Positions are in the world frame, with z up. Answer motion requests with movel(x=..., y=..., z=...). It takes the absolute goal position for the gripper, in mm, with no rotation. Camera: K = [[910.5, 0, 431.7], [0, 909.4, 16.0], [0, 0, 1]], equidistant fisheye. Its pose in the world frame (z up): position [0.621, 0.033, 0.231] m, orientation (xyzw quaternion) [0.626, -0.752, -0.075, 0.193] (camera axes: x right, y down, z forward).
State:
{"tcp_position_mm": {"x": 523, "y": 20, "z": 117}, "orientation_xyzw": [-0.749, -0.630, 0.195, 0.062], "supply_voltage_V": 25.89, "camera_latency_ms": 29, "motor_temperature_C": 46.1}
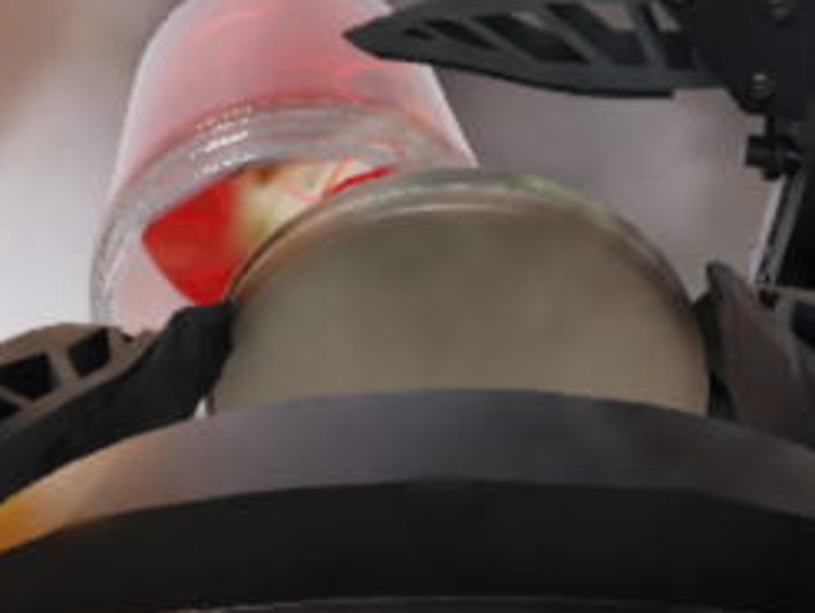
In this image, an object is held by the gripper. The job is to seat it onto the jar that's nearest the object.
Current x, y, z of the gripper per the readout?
{"x": 523, "y": 20, "z": 117}
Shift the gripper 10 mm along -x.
movel(x=513, y=20, z=117)
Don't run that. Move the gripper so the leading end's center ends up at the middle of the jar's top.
movel(x=526, y=43, z=98)
